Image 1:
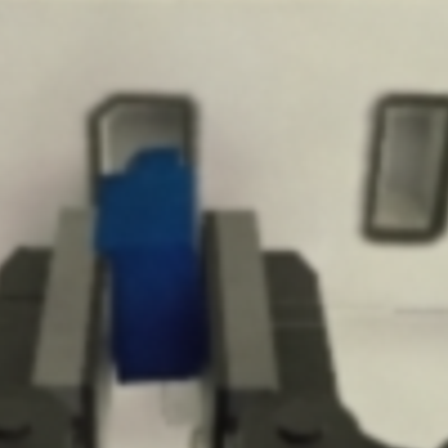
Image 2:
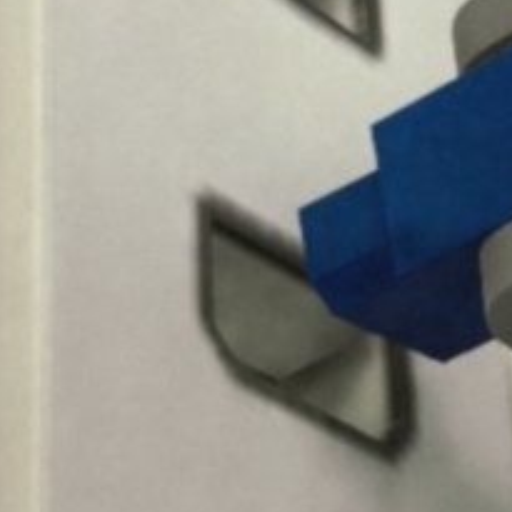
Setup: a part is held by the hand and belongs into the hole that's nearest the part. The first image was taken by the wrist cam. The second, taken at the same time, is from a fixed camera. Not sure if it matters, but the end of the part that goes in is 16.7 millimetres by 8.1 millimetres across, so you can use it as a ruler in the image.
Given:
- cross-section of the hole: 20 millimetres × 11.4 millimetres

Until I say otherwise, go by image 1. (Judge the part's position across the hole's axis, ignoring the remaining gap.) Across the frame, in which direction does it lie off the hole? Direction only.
right
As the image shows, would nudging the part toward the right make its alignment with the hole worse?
Yes
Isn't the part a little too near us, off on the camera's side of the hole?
No
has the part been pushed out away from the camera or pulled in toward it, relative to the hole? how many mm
pushed out away from the camera, 2.1 mm
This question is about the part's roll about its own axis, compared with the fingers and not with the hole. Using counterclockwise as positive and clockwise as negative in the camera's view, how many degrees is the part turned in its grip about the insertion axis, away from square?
+7°
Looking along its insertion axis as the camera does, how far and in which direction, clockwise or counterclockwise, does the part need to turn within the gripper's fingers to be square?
It needs to turn 7° clockwise in the fingers.
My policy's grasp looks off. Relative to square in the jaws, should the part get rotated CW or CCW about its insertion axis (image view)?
CW
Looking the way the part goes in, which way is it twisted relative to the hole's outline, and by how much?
Counterclockwise, 7°
